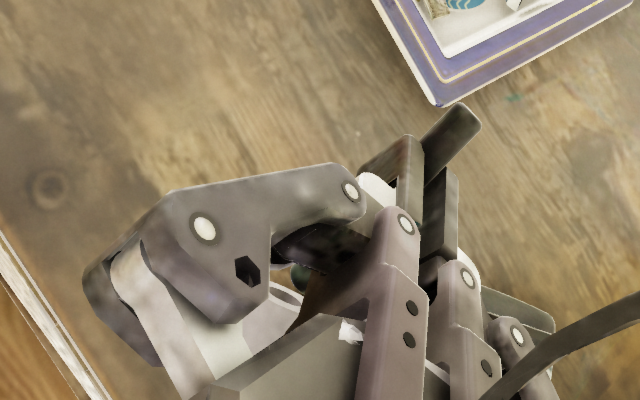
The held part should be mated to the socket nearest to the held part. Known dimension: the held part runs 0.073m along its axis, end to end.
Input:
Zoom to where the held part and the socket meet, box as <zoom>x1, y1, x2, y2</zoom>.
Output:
<zoom>240, 240, 340, 340</zoom>
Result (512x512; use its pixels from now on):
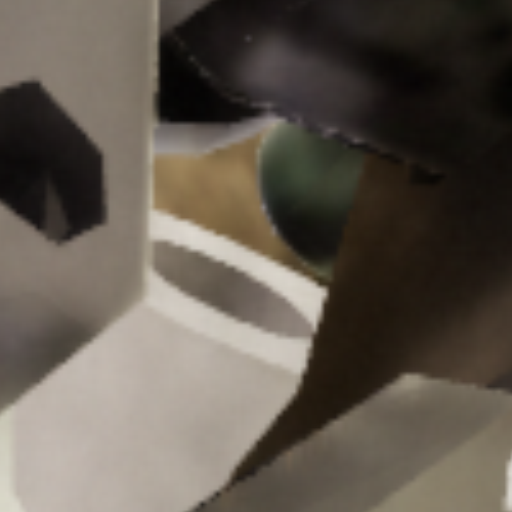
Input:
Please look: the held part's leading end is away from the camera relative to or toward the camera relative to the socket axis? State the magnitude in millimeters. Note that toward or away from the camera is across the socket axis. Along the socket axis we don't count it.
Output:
2.5 mm toward
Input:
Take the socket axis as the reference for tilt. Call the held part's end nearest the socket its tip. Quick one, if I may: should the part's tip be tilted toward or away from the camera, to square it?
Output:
Toward
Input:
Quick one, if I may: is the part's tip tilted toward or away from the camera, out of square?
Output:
Away
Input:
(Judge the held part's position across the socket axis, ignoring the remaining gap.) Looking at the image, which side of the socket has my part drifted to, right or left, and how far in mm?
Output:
Right, 2.5 mm
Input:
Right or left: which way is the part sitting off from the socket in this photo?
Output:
right
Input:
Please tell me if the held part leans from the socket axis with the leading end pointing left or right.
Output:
left
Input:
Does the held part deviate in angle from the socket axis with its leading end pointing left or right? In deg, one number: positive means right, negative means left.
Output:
-19
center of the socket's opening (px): [225, 288]
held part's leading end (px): [302, 222]
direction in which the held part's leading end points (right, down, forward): [-0.67, 0.69, 0.27]
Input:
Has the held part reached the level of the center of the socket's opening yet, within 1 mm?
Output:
no
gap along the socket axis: 6.0 mm
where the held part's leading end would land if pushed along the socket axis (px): [259, 313]
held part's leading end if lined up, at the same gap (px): [267, 198]
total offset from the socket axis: 3.5 mm
